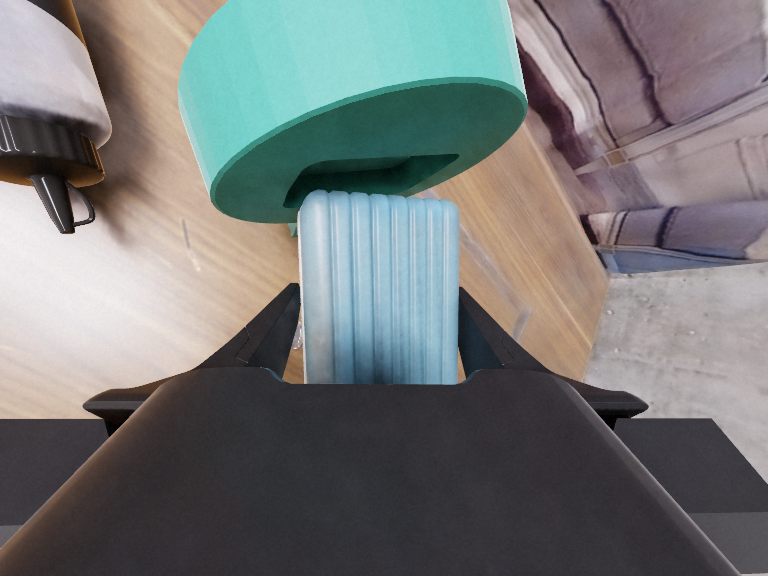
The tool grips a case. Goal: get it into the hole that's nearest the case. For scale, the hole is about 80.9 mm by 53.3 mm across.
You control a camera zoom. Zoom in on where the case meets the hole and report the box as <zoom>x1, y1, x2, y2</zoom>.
<zoom>200, 110, 590, 500</zoom>
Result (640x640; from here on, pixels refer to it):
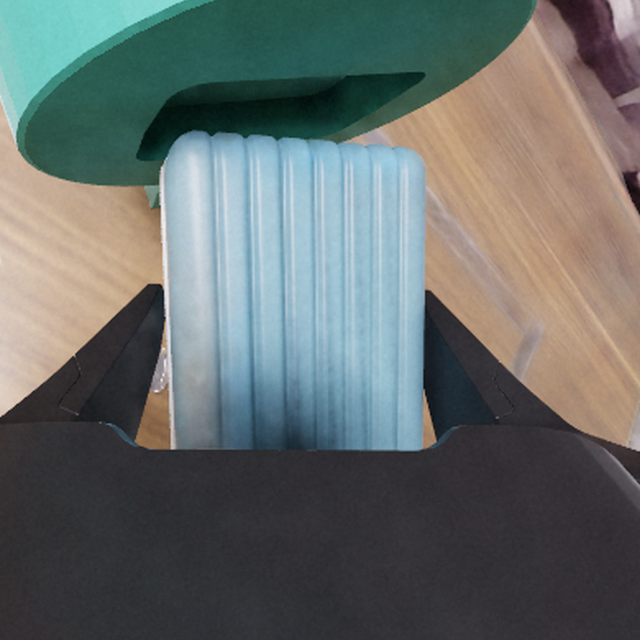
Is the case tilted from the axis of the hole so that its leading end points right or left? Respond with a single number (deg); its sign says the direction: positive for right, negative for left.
15
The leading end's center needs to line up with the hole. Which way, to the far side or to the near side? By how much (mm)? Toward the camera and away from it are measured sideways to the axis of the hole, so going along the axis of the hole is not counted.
Near side, 3.3 mm
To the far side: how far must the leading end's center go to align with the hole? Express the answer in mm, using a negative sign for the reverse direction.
-3.3
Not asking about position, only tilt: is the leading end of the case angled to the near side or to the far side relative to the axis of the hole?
Far side
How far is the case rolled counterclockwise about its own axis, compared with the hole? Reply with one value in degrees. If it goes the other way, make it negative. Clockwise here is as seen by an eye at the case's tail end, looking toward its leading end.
12
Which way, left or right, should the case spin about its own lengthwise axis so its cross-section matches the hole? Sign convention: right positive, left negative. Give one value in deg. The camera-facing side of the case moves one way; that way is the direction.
12
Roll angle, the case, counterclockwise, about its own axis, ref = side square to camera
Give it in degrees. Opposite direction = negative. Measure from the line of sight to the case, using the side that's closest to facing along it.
-18
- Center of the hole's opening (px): [280, 118]
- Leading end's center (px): [287, 150]
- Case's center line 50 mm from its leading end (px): [290, 311]
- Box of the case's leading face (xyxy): [176, 123, 412, 167]
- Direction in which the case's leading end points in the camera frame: [-0.01, -1.00, -0.09]
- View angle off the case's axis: 77 degrees
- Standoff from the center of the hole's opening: 8.6 mm
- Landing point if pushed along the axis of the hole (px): [280, 122]
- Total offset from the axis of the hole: 3.4 mm
